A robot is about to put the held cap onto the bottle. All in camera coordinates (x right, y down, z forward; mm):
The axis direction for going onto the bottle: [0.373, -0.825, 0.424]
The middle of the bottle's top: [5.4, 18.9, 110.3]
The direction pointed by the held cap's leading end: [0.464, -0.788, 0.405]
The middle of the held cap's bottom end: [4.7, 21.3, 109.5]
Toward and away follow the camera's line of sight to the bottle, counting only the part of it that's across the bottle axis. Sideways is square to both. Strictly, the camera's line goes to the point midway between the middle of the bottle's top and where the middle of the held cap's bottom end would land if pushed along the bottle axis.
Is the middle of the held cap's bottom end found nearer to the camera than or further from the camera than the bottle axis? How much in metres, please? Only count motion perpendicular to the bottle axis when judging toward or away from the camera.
0.000 m
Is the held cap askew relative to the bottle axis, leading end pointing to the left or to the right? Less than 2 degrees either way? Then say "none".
Right
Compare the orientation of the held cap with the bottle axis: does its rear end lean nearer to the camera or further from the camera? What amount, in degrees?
0 degrees
